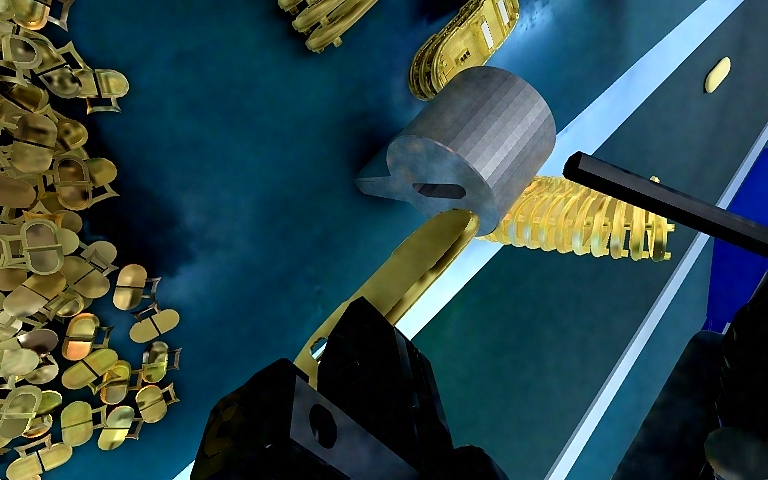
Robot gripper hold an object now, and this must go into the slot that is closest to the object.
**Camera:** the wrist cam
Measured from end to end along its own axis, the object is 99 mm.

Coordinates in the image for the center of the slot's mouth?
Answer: [438, 190]

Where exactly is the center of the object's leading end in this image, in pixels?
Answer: [466, 211]

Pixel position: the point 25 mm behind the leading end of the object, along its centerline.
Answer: [429, 250]

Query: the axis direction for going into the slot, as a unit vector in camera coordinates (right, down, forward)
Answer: [0.62, -0.72, 0.31]

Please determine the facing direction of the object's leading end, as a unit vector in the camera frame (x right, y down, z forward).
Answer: [0.68, -0.68, 0.27]

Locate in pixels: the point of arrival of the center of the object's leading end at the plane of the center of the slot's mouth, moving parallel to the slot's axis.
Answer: [469, 207]

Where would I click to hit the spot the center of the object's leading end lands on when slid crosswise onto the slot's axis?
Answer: [434, 195]

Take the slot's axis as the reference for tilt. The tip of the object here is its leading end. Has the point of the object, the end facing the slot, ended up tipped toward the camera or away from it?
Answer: Toward the camera

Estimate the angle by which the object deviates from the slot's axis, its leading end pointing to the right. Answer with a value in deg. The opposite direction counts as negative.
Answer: 4.3

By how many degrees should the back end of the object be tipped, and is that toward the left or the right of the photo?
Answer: 4.3°, toward the right.

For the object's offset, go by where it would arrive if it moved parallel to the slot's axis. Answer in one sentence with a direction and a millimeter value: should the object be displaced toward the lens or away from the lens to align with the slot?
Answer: It should be displaced 6.1 mm away from the lens.

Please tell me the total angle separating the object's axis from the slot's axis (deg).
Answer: 4.8

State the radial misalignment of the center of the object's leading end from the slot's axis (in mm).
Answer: 16.6
